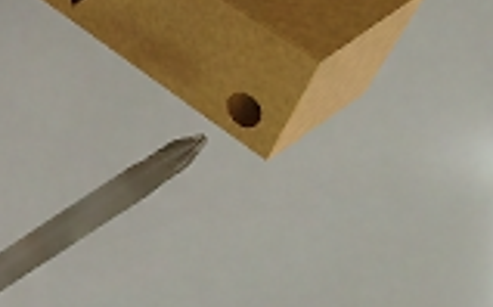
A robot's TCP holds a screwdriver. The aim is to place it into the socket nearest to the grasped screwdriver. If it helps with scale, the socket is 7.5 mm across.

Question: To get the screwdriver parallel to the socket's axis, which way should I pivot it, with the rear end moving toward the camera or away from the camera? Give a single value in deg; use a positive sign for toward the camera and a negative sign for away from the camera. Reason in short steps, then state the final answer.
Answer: Leading end at (204, 137)
30 mm back along its center line: (61, 231)
If it were straight, that would be at (79, 224)
The difference has a component of 23.9 px away from the camera
At about 2.96 px/mm, that's 23.9 / 2.96 = 8.1 mm
Its rear end leans asin(8.1 / 30) = 16° that way, so its leading end points toward the camera
Answer: +16
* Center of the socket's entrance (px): (244, 110)
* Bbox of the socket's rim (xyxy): [226, 91, 261, 127]
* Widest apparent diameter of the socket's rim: 40 px
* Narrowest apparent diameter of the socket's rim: 30 px
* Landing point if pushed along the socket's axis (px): (246, 109)
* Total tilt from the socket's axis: 16°
